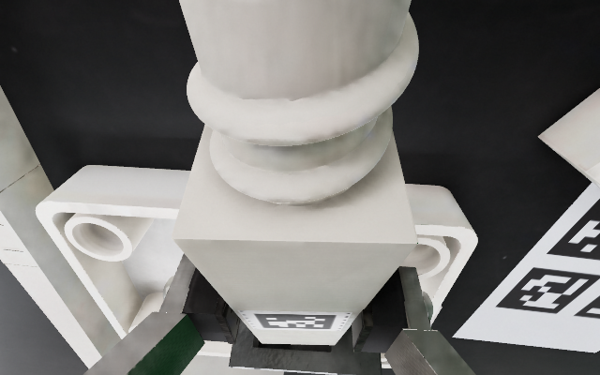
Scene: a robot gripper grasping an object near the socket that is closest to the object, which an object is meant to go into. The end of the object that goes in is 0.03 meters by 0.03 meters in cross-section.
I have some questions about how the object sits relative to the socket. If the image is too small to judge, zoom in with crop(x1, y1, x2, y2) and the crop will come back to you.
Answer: crop(180, 105, 450, 375)
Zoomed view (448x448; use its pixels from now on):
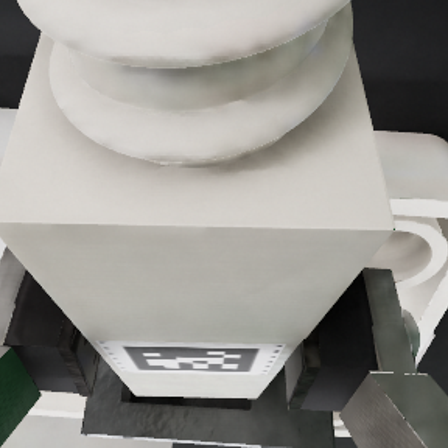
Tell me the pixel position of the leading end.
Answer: [197, 332]
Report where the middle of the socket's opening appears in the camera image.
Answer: [189, 336]
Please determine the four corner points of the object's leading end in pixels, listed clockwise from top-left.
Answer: [145, 274], [252, 276], [257, 398], [134, 395]
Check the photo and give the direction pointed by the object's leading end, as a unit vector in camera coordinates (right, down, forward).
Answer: [0.00, 0.57, 0.82]
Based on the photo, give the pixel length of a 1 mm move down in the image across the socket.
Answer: 4.0
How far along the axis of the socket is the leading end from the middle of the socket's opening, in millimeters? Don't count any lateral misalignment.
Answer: Unclear when looking along the axis: roughly 0 to 12 mm. A look from the side would settle it.
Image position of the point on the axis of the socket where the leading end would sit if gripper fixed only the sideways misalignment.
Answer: [189, 333]
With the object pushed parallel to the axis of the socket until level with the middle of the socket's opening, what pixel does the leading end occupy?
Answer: [197, 335]
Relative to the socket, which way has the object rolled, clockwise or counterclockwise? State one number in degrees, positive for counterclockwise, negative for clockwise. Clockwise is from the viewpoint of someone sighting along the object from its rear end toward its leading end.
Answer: 2
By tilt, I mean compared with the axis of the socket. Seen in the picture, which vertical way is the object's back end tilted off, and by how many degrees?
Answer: Up, 3°
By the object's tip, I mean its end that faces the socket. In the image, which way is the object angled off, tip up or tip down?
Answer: Tip down
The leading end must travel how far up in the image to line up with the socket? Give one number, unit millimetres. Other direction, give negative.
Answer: -0.2
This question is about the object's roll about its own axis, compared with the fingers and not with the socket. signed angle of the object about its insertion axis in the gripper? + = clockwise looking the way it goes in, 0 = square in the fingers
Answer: -2°
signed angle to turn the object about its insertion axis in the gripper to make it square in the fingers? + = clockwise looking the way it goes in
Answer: +2°
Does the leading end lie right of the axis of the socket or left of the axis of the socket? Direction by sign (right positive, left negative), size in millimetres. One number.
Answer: 2.0
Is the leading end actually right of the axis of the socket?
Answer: yes
